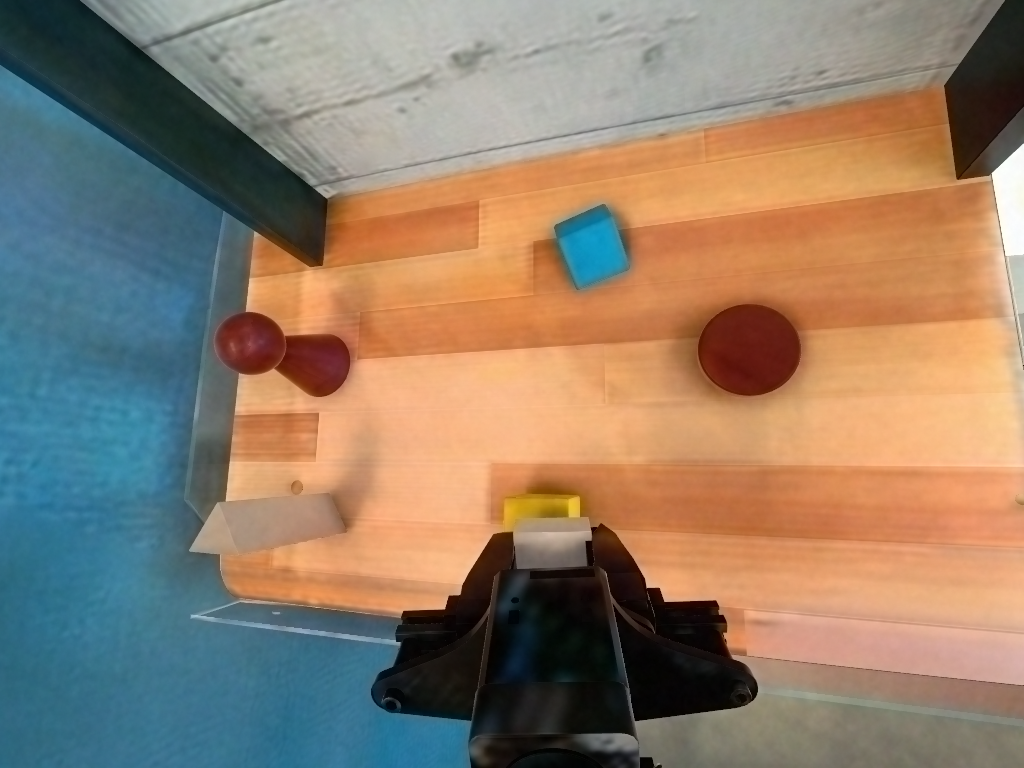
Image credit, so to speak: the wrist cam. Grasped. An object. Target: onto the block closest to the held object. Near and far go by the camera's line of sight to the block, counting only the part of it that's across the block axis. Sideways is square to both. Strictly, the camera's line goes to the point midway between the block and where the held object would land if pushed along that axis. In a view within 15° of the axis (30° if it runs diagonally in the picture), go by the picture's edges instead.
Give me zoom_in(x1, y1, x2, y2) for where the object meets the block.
zoom_in(450, 440, 670, 660)
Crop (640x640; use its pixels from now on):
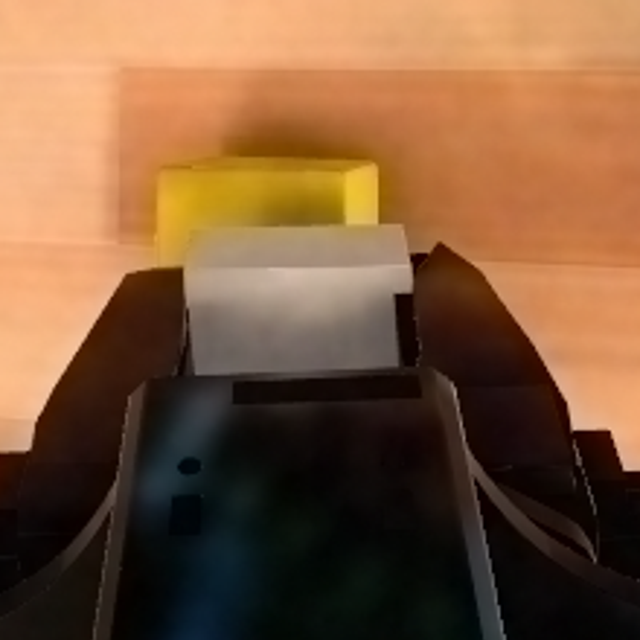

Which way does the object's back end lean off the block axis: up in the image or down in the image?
down

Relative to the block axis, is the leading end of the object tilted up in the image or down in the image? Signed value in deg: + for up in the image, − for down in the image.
20.1

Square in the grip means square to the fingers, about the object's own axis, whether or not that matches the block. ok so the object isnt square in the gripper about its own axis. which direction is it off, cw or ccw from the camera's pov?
cw

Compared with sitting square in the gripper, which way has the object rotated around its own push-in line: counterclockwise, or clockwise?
It has rotated clockwise, by 1.6 degrees.

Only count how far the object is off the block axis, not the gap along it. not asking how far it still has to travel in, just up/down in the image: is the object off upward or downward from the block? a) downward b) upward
a

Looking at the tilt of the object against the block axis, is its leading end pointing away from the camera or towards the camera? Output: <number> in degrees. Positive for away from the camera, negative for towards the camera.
2.9

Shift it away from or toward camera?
Away

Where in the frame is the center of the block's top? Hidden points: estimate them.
(247, 269)

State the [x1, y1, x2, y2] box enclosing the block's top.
[151, 164, 348, 381]

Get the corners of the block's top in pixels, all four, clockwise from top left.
(153, 164), (346, 169), (348, 381), (151, 367)

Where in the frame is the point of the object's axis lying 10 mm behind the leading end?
(301, 361)

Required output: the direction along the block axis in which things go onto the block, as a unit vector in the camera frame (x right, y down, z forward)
[0.30, 0.16, 0.94]

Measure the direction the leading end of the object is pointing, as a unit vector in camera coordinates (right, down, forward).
[0.07, -0.10, 0.99]

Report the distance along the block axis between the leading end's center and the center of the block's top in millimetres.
12 mm

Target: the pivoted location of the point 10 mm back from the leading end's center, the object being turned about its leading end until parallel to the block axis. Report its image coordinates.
(283, 339)

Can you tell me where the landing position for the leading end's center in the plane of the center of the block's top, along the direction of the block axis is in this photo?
(318, 314)
